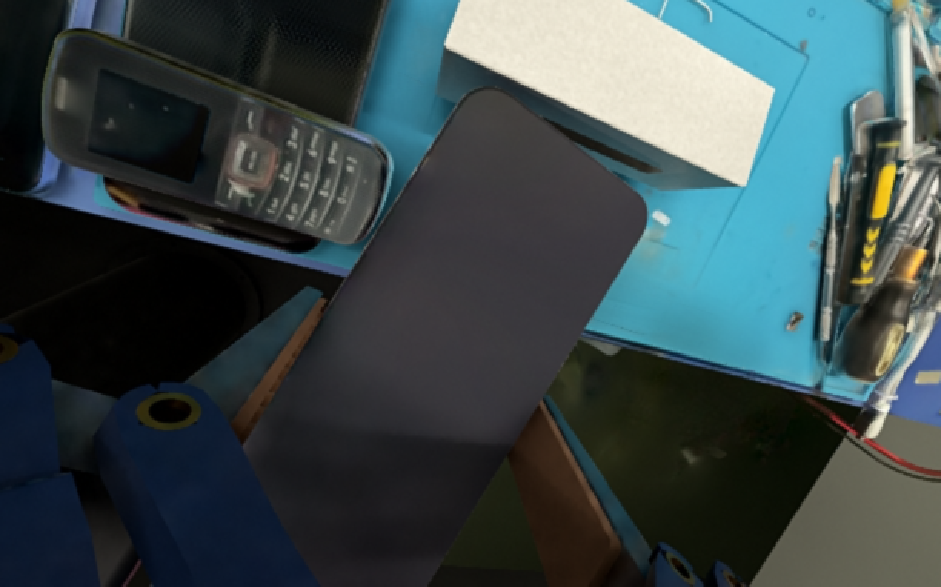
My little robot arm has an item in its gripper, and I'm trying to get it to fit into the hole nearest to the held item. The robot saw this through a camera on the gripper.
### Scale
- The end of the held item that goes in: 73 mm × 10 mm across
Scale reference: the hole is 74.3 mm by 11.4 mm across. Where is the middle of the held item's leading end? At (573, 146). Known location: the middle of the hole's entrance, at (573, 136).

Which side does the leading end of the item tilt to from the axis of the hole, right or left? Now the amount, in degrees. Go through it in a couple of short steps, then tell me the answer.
Leading end at (573, 146)
50 mm back along its center line: (489, 281)
If it were straight, that would be at (523, 298)
The difference has a component of 37.9 px left
At about 3.23 px/mm, that's 37.9 / 3.23 = 11.7 mm
Its back end leans asin(11.7 / 50) = 14° that way, so its leading end points right
Answer: right, 14°
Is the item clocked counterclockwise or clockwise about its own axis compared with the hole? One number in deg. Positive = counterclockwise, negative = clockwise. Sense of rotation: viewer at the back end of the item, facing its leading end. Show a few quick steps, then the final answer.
Across its leading end, its midline runs from (492, 83) to (641, 198)
Matched to the hole, that would run from (490, 85) to (645, 199)
So it's rolled about 4° clockwise
Answer: -4
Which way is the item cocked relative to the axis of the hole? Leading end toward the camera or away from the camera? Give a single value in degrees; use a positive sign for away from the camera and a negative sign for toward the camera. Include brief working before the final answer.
If it were straight, the item would be seen about 74° from end-on
It's seen about 75° from end-on
Its back end leans 75 - 74 = 1° away from the camera, so its leading end points toward the camera
Answer: -1
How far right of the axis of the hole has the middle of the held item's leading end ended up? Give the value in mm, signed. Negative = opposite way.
1.3
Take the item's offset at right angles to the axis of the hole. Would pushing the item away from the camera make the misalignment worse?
No
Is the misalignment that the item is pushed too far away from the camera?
No
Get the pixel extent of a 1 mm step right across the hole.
2.8
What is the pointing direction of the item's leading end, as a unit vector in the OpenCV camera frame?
[0.53, -0.85, 0.03]
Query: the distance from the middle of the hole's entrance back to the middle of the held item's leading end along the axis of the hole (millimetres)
8.2 mm
